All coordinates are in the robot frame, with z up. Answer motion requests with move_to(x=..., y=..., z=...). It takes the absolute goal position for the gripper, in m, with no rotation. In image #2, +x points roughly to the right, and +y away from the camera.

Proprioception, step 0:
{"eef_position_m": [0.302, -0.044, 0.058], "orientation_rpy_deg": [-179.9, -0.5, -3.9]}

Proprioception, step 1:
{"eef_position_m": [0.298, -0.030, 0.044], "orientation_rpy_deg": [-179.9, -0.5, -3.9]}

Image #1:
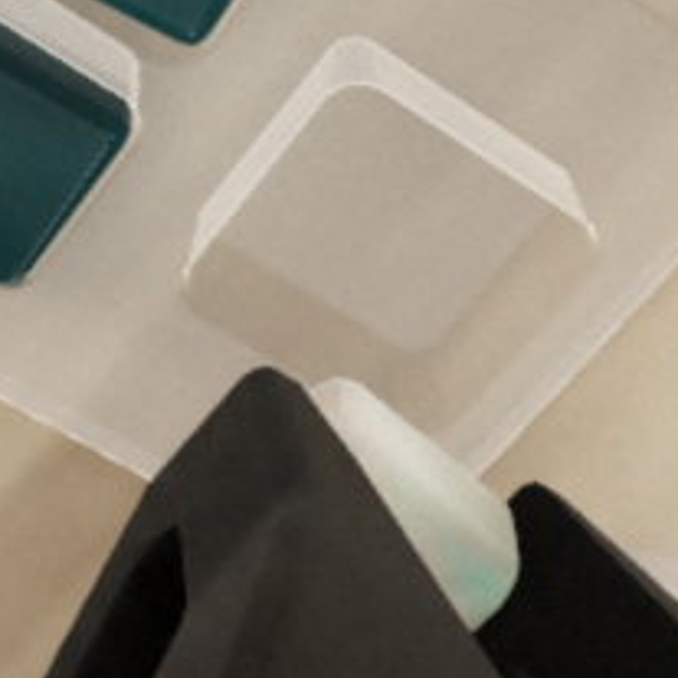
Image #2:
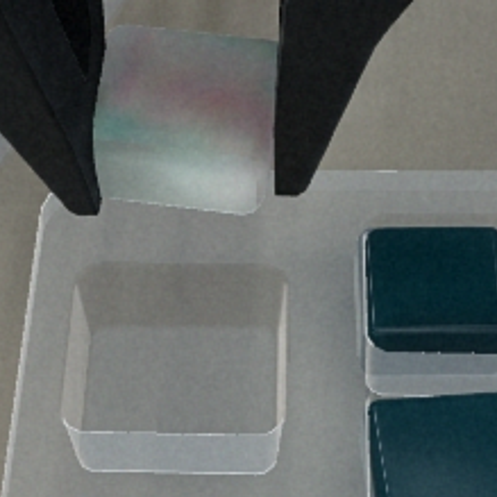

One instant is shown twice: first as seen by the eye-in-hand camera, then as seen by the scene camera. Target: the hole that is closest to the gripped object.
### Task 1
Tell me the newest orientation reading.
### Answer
[-179.9, -0.5, -3.9]
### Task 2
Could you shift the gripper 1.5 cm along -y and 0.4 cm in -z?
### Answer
move_to(x=0.298, y=-0.045, z=0.040)
